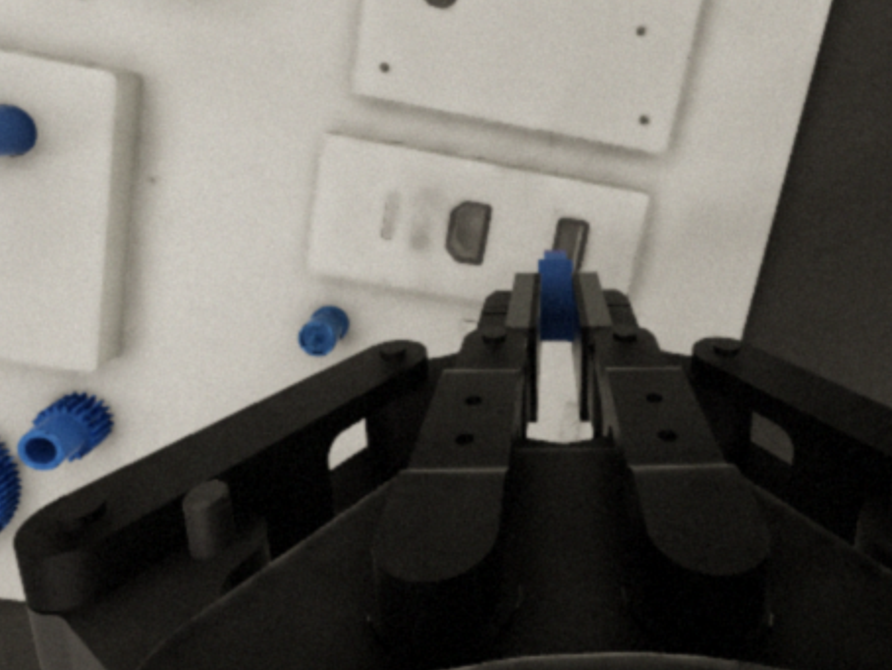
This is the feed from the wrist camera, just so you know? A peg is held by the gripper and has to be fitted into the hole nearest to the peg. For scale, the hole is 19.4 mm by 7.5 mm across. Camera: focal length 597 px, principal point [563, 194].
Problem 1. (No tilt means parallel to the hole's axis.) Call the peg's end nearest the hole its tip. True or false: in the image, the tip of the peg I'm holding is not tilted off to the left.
True

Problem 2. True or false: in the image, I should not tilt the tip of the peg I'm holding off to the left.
False

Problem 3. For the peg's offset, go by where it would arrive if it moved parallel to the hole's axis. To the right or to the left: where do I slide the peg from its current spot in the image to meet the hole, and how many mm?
To the right, 6 mm

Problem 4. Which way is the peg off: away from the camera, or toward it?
toward

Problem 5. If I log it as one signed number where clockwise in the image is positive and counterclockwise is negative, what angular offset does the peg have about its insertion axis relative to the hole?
-11°

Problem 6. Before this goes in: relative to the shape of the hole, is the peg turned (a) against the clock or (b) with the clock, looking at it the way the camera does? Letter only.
a

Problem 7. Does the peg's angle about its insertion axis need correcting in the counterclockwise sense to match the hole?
No.

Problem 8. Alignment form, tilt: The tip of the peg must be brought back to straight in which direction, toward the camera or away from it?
The tip must be brought back 7° away from the camera.

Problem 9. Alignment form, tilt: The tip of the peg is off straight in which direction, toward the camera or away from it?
The tip is off straight by 7° toward the camera.
